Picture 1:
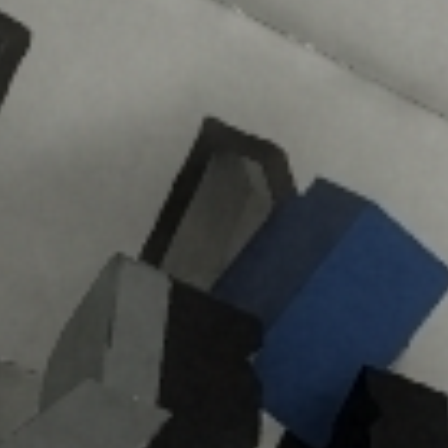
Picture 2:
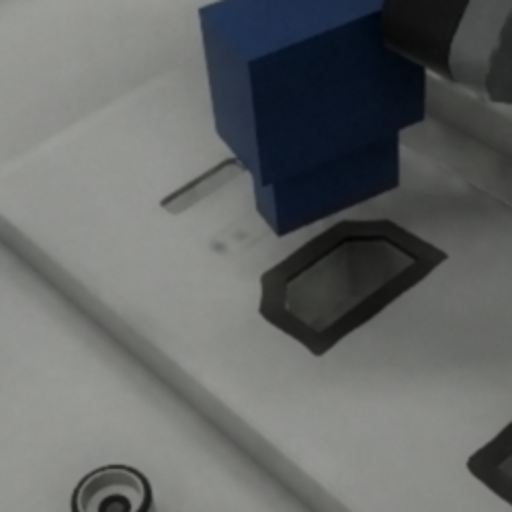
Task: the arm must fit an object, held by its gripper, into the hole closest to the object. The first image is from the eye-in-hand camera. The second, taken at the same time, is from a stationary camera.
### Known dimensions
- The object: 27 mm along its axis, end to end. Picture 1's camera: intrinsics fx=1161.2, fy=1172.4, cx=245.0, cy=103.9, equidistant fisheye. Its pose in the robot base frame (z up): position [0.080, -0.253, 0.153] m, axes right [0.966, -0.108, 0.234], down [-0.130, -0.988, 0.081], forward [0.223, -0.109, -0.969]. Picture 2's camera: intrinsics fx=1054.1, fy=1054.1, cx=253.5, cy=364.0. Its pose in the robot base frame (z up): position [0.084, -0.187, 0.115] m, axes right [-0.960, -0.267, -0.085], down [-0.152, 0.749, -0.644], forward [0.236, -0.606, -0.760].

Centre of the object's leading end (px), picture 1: x=268, y=268
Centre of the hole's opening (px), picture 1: x=220, y=229
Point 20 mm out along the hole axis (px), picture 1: x=261, y=264
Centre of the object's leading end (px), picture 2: x=323, y=194
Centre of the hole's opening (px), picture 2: x=343, y=276
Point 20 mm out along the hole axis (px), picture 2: x=339, y=154
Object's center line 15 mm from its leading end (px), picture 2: x=317, y=93
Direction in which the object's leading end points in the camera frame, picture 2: [0.10, 0.64, 0.76]
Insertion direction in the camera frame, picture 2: [0.08, 0.64, 0.76]
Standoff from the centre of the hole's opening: 11 mm
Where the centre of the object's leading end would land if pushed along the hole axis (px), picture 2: x=326, y=257
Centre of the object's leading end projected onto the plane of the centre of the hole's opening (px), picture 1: x=246, y=249

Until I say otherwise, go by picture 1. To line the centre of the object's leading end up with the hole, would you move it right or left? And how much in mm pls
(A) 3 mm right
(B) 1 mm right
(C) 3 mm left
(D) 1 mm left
C

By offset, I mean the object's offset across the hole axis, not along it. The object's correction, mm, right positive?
-3 mm

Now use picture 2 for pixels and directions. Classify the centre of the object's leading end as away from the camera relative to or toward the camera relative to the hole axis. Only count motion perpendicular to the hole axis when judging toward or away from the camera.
Away

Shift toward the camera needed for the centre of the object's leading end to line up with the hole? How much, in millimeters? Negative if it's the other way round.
4
